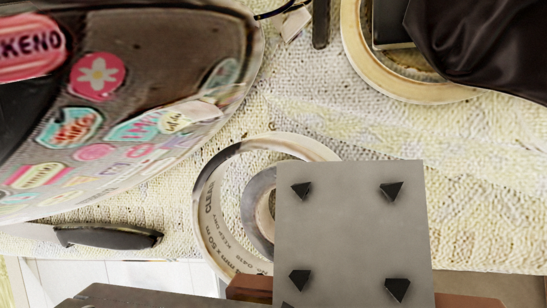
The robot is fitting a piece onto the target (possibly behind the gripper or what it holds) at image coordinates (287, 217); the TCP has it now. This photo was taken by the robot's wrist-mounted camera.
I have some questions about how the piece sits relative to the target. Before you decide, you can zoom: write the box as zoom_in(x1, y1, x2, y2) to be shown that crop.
zoom_in(220, 68, 460, 308)
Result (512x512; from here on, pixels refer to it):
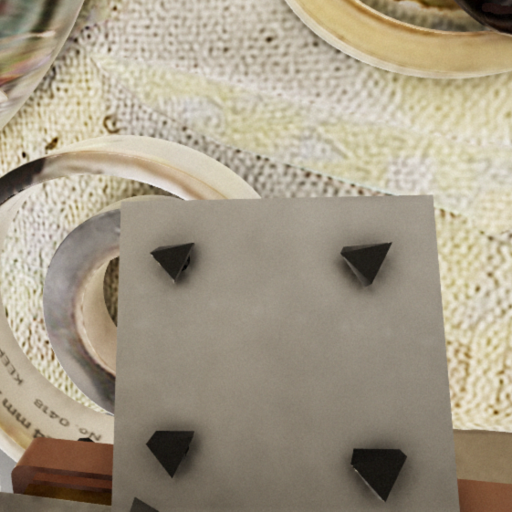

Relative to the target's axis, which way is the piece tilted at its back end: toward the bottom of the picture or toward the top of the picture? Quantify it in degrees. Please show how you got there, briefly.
Leading end at [129, 291]
20 mm back along its center line: [110, 318]
If it were straight, that would be at [109, 314]
The difference has a component of 3.9 px toward the bottom of the picture
At about 3.71 px/mm, that's 3.9 / 3.71 = 1.1 mm
Its back end leans asin(1.1 / 20) = 3° that way, so its leading end points toward the top of the picture
Answer: Down, 3 degrees

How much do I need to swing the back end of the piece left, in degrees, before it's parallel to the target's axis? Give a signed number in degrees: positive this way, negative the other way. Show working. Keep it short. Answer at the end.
Leading end at [129, 291]
20 mm back along its center line: [110, 318]
If it were straight, that would be at [109, 314]
The difference has a component of 1.3 px right
At about 3.72 px/mm, that's 1.3 / 3.72 = 0.3 mm
Its back end leans asin(0.3 / 20) = 1° that way, so its leading end points left
Answer: 1

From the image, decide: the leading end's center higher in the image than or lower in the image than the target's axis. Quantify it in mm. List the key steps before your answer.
Leading end at [129, 291], target at [143, 319]
Gap along the axis ≈ 12.0 mm
Pushed straight on, it lands at [139, 279]
Its miss has a component of 39.6 px toward the top of the picture
Scale that way ≈ 3.1 px/mm
Offset = 39.6 / 3.1 = 12.8 mm
Answer: Higher, 12.8 mm
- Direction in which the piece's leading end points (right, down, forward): [0.27, -0.18, 0.95]
